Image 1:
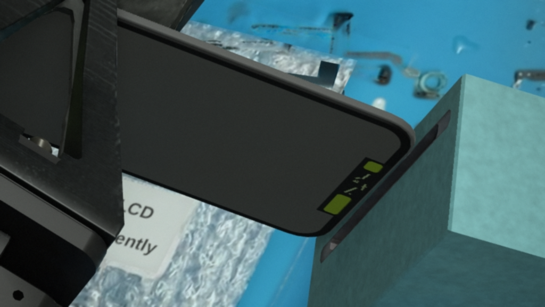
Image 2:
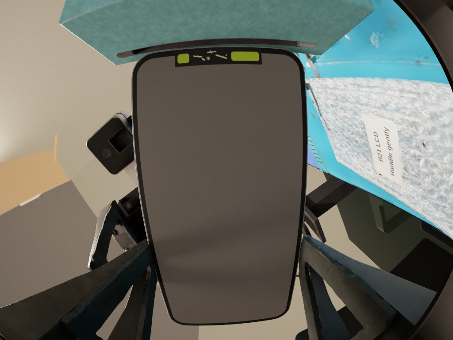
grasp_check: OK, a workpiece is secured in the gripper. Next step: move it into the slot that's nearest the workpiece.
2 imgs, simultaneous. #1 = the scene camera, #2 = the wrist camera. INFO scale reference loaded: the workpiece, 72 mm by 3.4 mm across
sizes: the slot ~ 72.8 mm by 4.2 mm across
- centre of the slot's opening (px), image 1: (381, 191)
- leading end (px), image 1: (371, 189)
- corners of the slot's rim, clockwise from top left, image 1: (438, 121), (437, 136), (329, 253), (330, 239)
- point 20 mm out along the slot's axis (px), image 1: (309, 170)
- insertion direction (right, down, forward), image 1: [0.93, 0.27, 0.24]
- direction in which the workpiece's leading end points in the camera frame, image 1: [0.92, 0.34, 0.21]
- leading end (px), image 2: (217, 46)
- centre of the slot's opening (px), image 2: (216, 41)
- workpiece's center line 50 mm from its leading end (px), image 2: (222, 169)
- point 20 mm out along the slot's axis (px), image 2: (219, 86)
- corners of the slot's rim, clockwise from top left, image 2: (130, 50), (303, 42), (300, 46), (134, 54)
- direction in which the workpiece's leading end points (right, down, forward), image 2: [-0.04, -0.98, -0.19]
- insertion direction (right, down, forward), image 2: [-0.05, -0.99, -0.11]
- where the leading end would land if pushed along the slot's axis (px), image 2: (217, 41)
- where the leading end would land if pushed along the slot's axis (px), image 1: (380, 192)

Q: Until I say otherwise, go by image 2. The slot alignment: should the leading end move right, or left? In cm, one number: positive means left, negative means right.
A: 0.03

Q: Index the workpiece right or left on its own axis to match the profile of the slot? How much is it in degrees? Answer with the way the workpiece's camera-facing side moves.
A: left, 1.3°

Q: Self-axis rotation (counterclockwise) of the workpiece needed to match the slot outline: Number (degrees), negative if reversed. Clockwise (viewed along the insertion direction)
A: 1.3

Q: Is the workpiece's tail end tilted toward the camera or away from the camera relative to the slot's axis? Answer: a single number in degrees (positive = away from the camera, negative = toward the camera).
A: 4.4

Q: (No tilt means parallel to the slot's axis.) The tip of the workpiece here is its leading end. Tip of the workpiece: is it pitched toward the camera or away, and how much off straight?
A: Toward, 4.4°

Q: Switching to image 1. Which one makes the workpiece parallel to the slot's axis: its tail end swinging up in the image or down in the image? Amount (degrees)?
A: down, 4.2°

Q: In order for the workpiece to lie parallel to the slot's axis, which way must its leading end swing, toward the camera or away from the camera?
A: away

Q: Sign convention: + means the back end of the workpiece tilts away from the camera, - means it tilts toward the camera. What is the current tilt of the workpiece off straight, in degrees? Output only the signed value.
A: +1.6
